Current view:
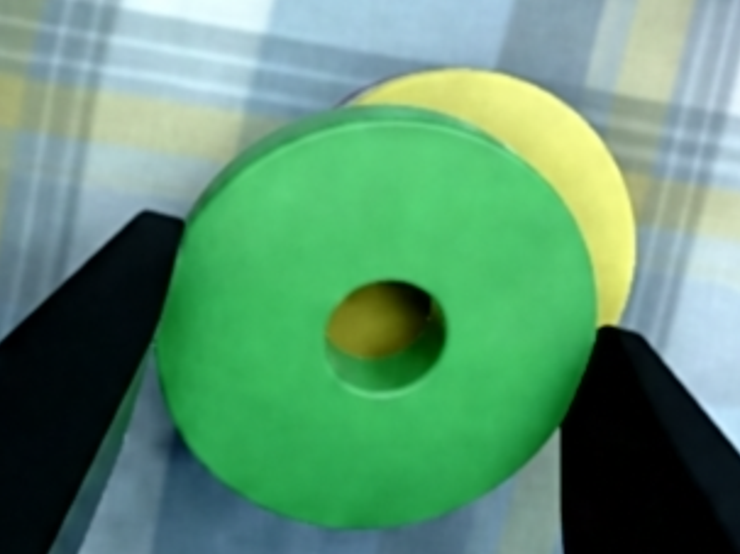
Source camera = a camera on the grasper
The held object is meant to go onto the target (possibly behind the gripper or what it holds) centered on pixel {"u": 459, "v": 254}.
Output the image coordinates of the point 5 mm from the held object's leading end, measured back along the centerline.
(382, 325)
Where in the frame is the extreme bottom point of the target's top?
(457, 433)
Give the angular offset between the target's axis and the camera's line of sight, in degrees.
15°
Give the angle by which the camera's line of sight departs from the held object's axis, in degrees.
26°
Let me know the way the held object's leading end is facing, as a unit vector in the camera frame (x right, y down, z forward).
[-0.17, -0.25, 0.95]
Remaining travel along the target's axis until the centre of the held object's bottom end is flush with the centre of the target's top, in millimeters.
10 mm
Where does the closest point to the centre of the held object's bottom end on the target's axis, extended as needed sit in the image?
(475, 273)
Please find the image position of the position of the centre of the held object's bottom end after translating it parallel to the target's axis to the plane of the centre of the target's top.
(369, 282)
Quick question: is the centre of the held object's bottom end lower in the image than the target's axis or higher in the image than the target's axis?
Lower
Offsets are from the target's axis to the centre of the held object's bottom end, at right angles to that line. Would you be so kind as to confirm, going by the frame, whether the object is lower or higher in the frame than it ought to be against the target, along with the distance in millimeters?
Lower, 3 mm
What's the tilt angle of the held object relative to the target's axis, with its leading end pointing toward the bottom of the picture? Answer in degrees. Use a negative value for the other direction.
-9
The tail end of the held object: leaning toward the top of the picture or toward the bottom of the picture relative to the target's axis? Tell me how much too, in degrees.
Down, 9°
